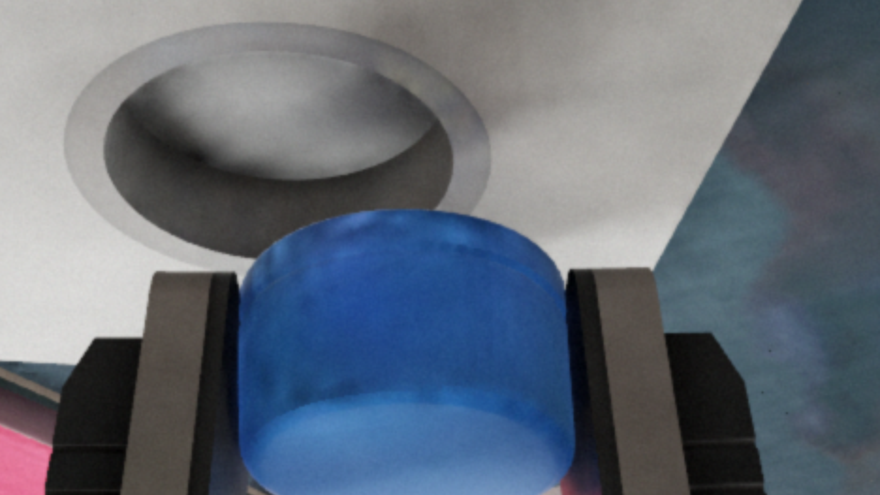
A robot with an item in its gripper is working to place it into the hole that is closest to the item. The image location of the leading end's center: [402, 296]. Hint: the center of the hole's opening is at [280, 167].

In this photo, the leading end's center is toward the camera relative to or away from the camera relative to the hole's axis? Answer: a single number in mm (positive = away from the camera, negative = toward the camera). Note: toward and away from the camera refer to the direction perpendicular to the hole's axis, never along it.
2.7
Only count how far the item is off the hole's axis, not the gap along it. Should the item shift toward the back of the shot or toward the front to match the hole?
Toward the front
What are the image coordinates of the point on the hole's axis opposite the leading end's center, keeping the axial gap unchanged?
[276, 278]
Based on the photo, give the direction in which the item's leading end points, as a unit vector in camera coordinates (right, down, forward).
[-0.01, -0.86, 0.51]
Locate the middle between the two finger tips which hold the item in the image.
[403, 387]
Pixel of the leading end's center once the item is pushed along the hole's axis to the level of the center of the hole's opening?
[401, 186]
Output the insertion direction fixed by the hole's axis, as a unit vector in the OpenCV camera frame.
[-0.01, -0.86, 0.52]
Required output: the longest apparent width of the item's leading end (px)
324 px
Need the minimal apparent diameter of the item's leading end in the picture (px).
167 px
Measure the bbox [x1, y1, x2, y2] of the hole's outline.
[103, 51, 453, 260]
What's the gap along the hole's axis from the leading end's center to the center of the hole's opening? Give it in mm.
12.4 mm
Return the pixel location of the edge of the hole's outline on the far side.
[285, 261]
